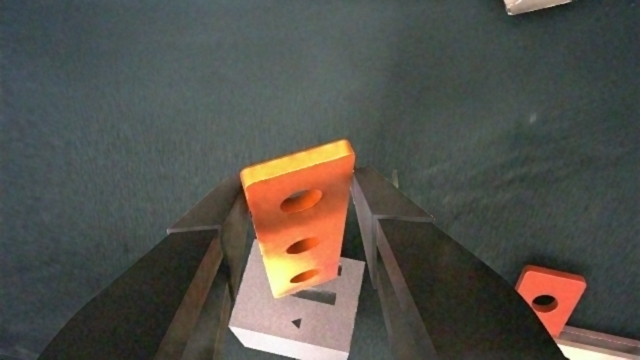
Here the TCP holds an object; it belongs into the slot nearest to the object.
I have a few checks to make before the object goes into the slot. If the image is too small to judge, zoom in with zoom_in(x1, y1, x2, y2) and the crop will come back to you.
zoom_in(240, 170, 430, 360)
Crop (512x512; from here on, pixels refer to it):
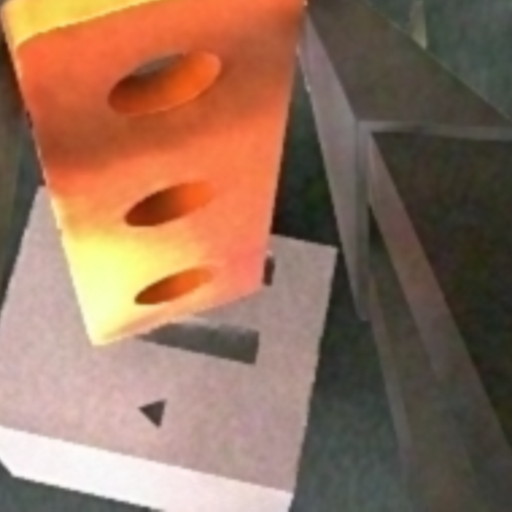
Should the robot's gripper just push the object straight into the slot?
No. Roll the object 32° clockwise, as seen from its rear end. Then slide it straight in.
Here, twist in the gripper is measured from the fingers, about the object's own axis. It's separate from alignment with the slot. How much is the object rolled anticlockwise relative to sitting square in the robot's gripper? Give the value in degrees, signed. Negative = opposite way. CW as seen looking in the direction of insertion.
17
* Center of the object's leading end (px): (173, 305)
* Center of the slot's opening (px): (173, 329)
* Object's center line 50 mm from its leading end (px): (168, 198)
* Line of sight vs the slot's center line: 15°
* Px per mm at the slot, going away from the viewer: 5.5
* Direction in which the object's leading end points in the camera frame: [-0.02, 0.48, 0.88]
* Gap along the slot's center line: 17 mm
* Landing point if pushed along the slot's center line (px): (176, 331)
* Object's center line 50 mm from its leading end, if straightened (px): (162, 199)
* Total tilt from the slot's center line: 1°
